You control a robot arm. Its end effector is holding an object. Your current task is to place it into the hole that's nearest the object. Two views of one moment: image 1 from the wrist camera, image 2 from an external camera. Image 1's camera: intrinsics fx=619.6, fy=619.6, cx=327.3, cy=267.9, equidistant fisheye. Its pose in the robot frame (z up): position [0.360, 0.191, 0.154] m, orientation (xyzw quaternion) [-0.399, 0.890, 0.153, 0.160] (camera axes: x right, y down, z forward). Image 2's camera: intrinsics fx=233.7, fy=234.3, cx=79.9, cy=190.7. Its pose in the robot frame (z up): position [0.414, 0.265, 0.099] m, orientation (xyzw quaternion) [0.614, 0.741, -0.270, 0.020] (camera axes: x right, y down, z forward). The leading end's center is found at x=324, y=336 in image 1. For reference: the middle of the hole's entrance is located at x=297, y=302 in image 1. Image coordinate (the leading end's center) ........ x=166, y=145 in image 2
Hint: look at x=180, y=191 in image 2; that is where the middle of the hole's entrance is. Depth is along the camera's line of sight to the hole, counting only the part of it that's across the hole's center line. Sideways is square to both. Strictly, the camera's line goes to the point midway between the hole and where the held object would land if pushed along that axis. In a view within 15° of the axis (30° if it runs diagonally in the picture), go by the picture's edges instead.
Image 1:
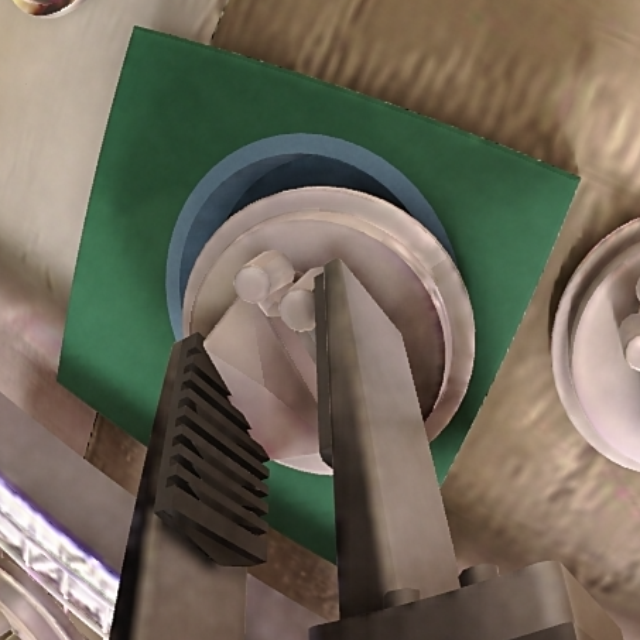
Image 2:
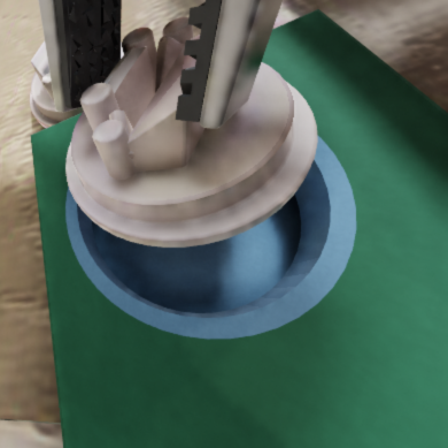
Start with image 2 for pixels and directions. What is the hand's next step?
Tilt the object's tail end 4° right and 10° to the near side, pivoting on its leading end. Shift the object 3 mm right and 12 mm to the near side. Then guide it straight in.
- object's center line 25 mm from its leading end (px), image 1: x=292, y=375
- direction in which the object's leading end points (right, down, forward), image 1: [0.24, -0.20, 0.95]
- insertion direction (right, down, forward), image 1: [0.41, -0.14, 0.90]
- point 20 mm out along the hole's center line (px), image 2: x=180, y=162
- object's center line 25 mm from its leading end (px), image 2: x=153, y=74
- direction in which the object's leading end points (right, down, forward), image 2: [0.40, 0.52, 0.75]
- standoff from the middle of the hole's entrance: 10 mm
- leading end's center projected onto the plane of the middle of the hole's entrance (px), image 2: x=168, y=159
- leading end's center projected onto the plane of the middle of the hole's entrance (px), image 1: x=341, y=326
